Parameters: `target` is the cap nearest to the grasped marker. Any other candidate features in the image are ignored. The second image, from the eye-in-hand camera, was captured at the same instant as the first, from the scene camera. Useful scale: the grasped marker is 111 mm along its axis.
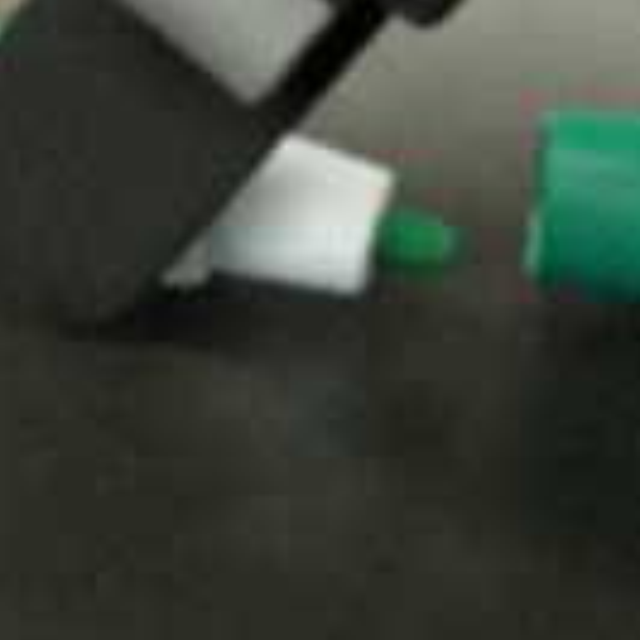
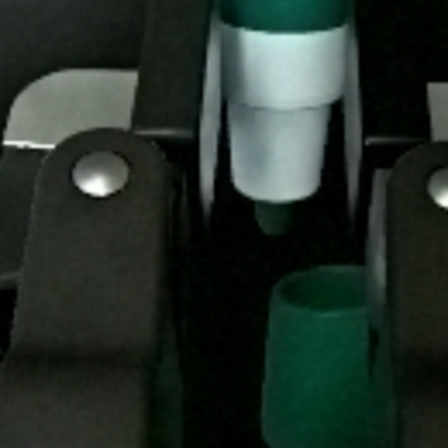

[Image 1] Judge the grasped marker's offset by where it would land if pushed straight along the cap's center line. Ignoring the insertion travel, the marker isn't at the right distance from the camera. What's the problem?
It's too close to the camera.
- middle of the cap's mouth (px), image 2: x=334, y=287
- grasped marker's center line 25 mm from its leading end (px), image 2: x=280, y=55
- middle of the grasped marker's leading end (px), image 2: x=274, y=231
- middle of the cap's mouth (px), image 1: x=539, y=195
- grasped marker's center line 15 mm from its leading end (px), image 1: x=288, y=210
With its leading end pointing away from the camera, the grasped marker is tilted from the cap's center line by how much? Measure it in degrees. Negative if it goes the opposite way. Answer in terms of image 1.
-1
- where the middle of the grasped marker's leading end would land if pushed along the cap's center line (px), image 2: x=276, y=278
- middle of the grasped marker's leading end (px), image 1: x=454, y=255
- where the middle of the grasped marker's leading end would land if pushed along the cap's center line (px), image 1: x=534, y=263
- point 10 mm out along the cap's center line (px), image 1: x=430, y=183
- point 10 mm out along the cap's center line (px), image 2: x=331, y=217
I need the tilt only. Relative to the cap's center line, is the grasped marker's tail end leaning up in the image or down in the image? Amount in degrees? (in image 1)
up, 9°
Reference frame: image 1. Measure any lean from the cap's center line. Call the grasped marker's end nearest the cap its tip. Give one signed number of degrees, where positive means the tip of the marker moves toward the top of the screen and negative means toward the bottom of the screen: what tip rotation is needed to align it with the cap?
9
